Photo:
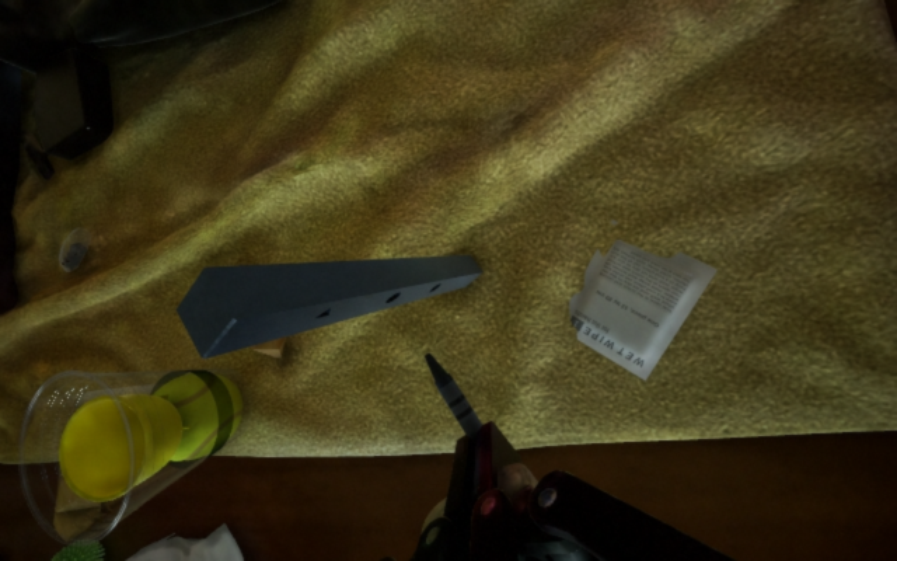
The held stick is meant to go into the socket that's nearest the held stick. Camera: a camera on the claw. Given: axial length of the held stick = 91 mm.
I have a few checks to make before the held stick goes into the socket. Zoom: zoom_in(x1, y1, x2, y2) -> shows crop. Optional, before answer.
zoom_in(320, 280, 490, 450)
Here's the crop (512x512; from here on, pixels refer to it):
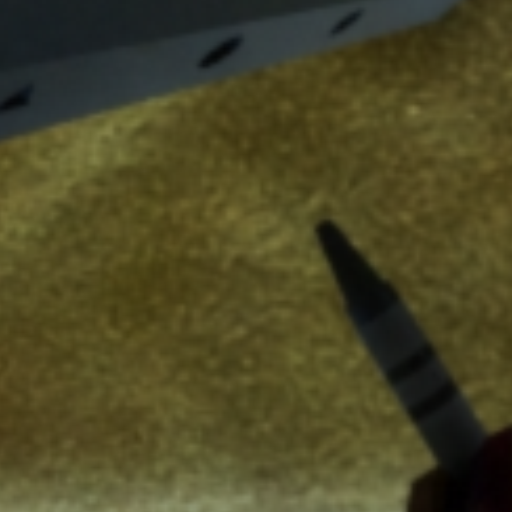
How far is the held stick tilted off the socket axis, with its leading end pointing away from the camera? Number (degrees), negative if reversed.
-3
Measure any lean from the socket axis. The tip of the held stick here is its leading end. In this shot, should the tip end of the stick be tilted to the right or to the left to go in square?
It should be tilted to the left.
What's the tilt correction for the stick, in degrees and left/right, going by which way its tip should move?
2° left
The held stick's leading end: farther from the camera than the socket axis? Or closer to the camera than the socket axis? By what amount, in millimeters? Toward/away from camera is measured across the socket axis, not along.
Hard to tell from this view: probably between 6.0 mm closer and 5.0 mm farther. A closer look or another angle would help.
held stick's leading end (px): x=319, y=220
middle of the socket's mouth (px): x=221, y=52
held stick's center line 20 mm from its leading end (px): x=397, y=345
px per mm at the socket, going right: 7.0
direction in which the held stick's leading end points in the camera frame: [-0.55, -0.82, 0.15]
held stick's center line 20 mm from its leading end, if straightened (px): x=402, y=342
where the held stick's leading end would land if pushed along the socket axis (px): x=211, y=61
